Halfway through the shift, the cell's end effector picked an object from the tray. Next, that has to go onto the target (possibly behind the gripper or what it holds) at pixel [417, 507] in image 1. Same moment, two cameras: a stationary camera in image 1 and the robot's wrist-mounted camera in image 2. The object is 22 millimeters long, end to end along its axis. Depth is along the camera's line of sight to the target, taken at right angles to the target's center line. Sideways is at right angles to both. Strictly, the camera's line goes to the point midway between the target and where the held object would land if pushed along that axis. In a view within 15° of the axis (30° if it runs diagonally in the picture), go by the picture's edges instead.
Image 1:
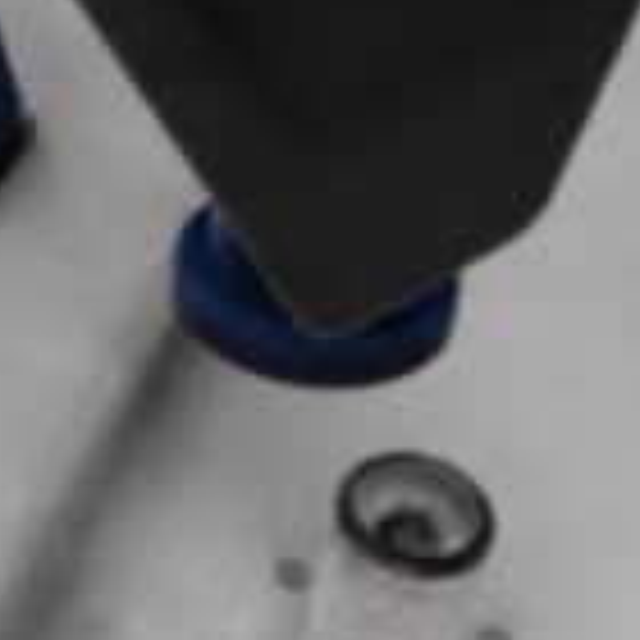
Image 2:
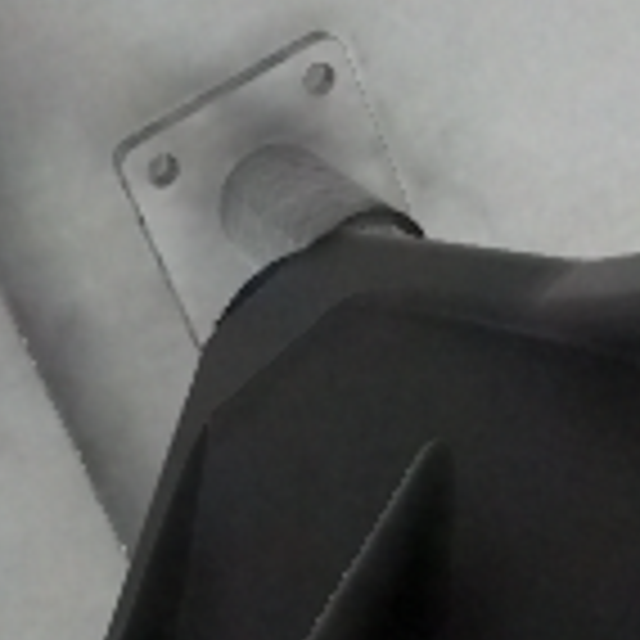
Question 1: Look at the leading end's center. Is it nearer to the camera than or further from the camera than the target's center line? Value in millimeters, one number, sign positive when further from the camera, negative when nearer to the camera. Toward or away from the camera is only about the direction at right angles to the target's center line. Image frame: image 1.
2.8
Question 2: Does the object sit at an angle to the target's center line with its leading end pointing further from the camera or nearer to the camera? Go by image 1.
Nearer
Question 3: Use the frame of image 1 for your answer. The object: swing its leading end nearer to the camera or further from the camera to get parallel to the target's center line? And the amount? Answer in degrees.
8° further
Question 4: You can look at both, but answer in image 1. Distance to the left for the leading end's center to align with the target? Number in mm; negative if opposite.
-7.7
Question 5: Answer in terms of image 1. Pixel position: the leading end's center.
[311, 307]
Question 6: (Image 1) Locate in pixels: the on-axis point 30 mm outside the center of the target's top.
[549, 35]
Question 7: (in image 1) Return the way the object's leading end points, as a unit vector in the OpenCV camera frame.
[-0.12, 0.88, 0.46]
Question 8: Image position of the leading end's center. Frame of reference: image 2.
[320, 361]
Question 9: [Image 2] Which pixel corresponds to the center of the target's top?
[375, 274]
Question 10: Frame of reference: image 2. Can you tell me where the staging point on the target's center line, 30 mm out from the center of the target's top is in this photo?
[620, 453]
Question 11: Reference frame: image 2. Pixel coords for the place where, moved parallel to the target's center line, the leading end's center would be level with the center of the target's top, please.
[258, 310]
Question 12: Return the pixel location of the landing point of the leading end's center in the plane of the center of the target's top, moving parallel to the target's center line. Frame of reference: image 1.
[284, 432]
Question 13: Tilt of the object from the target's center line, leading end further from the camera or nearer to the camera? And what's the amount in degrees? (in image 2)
8° further
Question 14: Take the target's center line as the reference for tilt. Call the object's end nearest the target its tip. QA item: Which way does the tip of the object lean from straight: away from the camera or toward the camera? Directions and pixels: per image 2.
The tip leans 8° away from the camera.
